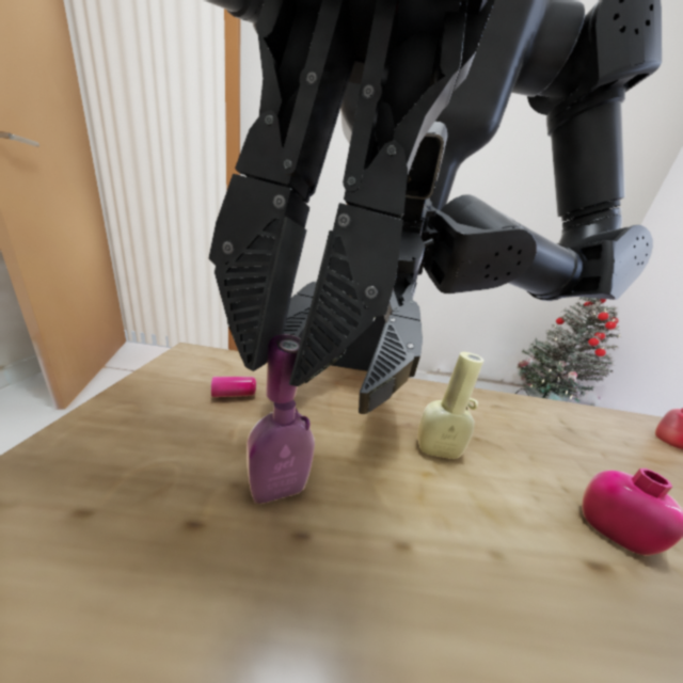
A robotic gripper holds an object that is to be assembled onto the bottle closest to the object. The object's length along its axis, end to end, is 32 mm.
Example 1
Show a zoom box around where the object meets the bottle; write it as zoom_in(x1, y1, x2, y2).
zoom_in(230, 290, 360, 420)
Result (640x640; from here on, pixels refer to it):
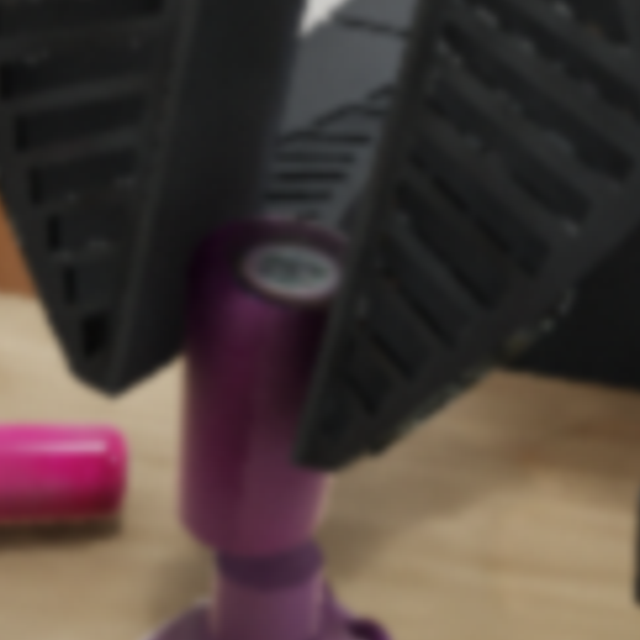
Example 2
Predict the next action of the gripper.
Swing the object's back end 3° left and 8° to the far side, pivoting on its lower end. Move the object 0.0025 m right and 0.0007 m to the near side. Then push it straight on.
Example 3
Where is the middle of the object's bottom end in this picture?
(249,508)
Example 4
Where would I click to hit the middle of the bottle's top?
(269,556)
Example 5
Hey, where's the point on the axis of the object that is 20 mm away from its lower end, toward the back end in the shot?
(271,356)
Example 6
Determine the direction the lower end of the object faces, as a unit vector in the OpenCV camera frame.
[-0.22, 0.84, 0.50]
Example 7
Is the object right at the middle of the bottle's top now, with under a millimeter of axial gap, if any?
No
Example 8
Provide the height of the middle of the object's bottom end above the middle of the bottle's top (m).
0.0056
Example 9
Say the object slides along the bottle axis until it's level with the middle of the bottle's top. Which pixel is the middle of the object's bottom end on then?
(246,552)
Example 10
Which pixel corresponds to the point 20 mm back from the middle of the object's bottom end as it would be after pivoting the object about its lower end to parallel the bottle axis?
(262,340)
